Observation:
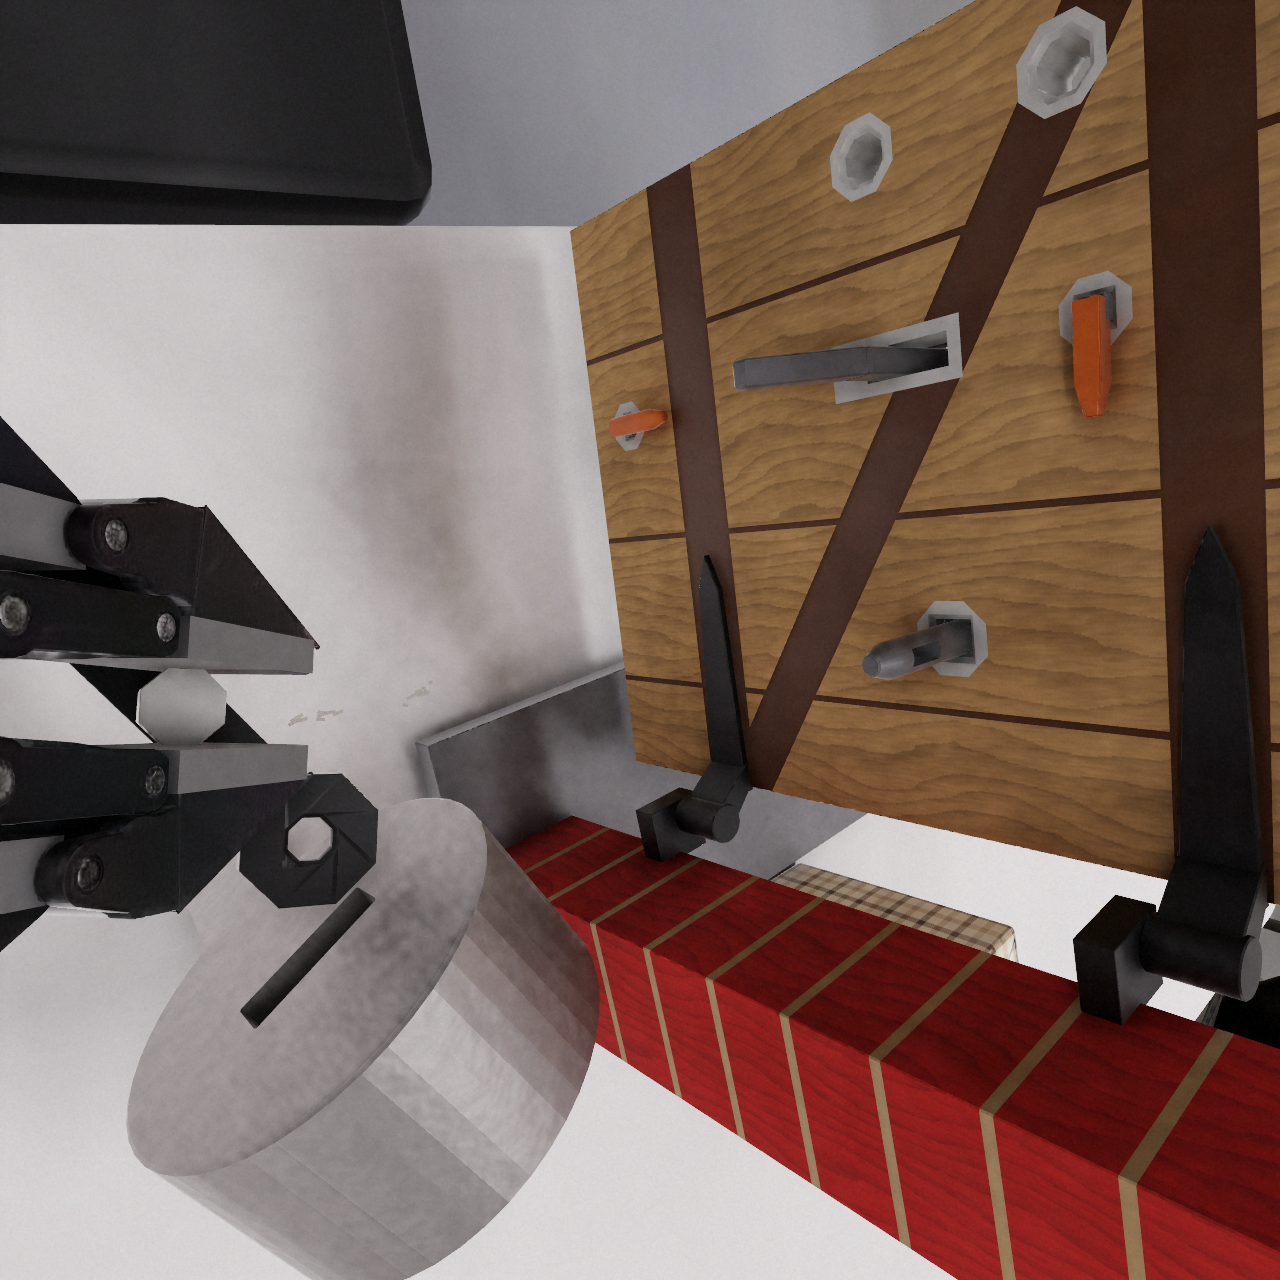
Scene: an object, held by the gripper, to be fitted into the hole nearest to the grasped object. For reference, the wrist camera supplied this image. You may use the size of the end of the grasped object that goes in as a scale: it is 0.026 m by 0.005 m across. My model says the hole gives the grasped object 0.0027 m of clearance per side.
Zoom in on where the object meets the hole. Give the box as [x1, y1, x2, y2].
[70, 580, 560, 1070]
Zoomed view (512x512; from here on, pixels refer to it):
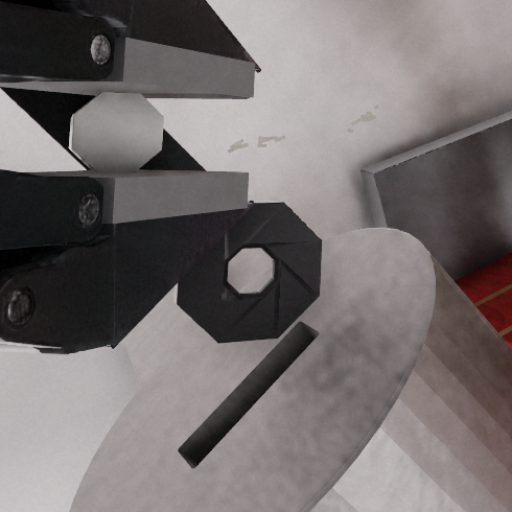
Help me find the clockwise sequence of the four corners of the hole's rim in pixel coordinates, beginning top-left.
(299, 320), (320, 333), (193, 470), (176, 450)
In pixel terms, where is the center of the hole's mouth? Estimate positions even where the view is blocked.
(249, 390)
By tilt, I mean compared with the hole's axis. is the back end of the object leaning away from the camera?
yes
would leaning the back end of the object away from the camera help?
no
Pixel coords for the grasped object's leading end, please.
(296, 315)
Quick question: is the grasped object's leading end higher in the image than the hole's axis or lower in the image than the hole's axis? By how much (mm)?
higher, 15.3 mm
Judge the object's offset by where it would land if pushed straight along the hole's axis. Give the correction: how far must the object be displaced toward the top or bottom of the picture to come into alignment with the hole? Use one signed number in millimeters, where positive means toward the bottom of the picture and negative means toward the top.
+15.3 mm
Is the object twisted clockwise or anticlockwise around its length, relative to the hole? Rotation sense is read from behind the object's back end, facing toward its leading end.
clockwise
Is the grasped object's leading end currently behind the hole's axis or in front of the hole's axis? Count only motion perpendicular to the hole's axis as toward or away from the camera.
in front
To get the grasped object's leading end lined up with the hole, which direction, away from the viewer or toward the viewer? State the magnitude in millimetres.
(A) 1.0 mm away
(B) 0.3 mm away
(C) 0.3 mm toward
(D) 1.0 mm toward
A
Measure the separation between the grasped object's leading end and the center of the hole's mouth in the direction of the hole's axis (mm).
4.8 mm
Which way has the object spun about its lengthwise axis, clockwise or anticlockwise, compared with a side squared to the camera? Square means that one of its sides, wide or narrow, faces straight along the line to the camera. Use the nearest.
anticlockwise
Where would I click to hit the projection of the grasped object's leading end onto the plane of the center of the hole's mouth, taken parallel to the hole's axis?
(311, 330)
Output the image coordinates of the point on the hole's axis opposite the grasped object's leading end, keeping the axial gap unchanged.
(233, 375)
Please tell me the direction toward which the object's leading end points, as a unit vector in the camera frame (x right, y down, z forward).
[0.60, 0.75, 0.28]
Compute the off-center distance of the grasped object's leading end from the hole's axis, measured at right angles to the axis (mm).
15.3 mm
